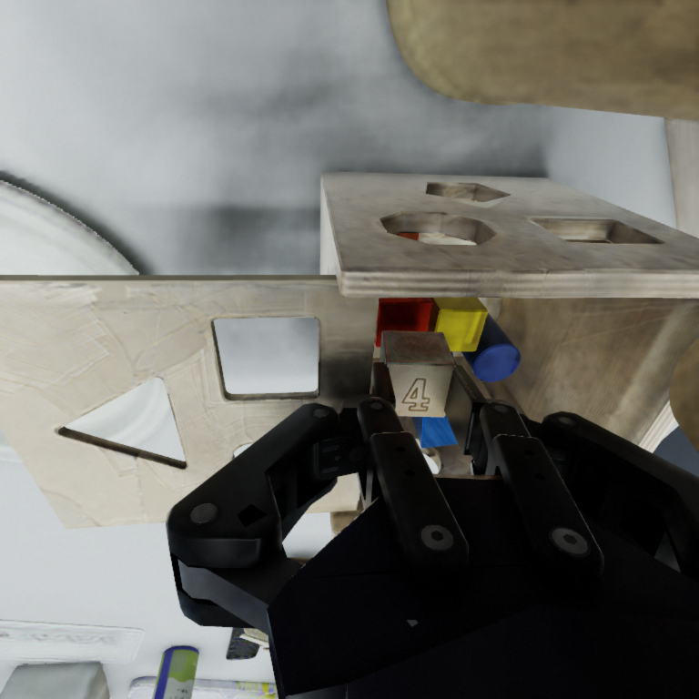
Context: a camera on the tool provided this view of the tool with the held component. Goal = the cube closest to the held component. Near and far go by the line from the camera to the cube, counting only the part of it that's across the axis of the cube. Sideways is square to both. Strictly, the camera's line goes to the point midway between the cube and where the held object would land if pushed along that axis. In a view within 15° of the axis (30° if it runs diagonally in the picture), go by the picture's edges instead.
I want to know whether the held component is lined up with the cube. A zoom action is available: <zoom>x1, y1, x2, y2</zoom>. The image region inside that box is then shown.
<zoom>310, 280, 460, 430</zoom>
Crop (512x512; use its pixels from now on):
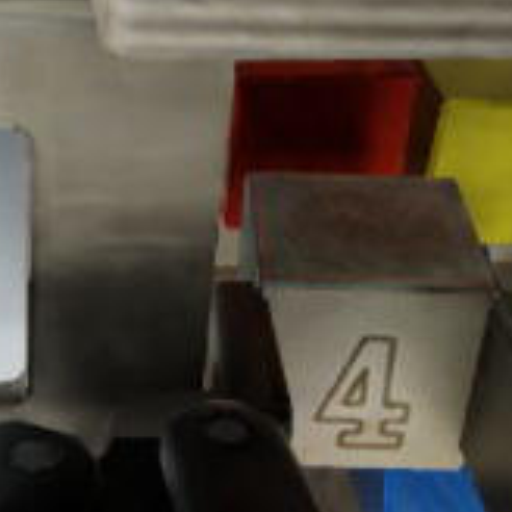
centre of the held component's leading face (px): (339,260)
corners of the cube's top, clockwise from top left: (236,77), (420,72), (395,226), (224,233)
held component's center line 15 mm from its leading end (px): (353,322)
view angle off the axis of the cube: 34°
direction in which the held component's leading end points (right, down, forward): [0.01, -0.54, 0.84]
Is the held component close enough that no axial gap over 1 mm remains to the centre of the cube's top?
no
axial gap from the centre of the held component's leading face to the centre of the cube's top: 26.6 mm
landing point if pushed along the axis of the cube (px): (301,163)
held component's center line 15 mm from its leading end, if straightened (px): (365,325)
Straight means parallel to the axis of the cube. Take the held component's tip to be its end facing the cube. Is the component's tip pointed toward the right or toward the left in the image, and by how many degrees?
Toward the right, 5°
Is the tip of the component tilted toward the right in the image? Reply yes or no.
yes
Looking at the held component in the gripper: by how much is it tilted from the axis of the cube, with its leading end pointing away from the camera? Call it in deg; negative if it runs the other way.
5
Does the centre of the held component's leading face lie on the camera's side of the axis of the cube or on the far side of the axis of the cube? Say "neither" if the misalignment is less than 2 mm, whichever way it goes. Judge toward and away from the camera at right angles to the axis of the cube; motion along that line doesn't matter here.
neither
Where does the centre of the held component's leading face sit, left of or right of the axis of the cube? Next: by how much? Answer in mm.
3.1 mm left
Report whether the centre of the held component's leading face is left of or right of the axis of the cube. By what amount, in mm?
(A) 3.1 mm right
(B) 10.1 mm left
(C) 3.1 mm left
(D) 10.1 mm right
C
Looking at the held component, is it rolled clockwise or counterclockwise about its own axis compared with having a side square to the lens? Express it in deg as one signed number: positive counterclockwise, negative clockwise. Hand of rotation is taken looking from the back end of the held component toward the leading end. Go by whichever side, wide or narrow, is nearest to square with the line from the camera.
-16
